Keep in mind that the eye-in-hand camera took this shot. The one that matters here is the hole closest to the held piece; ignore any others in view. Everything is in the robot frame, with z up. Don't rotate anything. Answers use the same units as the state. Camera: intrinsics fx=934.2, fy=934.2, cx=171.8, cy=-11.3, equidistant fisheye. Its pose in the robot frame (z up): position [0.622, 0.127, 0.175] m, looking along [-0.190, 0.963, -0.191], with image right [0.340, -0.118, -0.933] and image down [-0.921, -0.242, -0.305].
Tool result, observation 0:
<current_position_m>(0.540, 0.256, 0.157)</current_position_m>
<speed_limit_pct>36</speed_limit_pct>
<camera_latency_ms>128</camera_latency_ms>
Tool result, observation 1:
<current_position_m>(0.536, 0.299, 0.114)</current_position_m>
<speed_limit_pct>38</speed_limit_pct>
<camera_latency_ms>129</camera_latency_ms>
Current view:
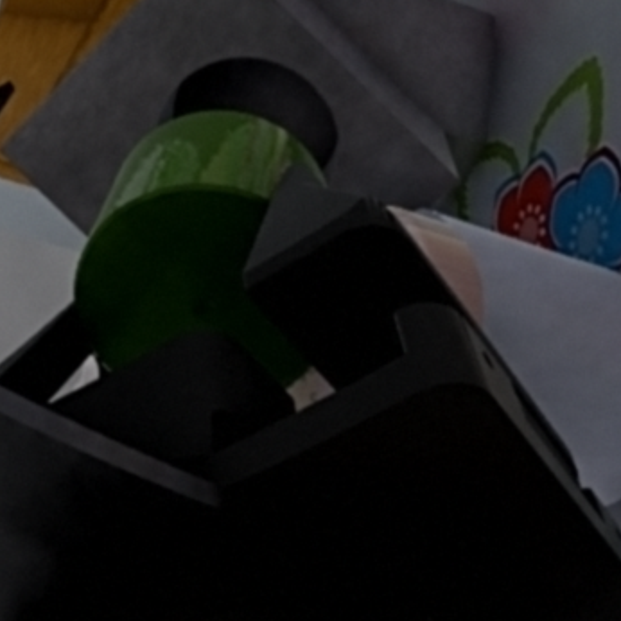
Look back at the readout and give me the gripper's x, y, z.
(0.536, 0.299, 0.114)
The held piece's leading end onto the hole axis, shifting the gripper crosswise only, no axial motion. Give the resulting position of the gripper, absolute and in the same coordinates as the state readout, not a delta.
(0.538, 0.299, 0.114)
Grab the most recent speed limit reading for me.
38%
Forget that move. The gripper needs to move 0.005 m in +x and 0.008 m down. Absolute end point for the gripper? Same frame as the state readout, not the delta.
(0.541, 0.299, 0.106)
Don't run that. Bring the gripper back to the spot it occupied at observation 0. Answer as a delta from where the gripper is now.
(0.004, -0.043, 0.043)
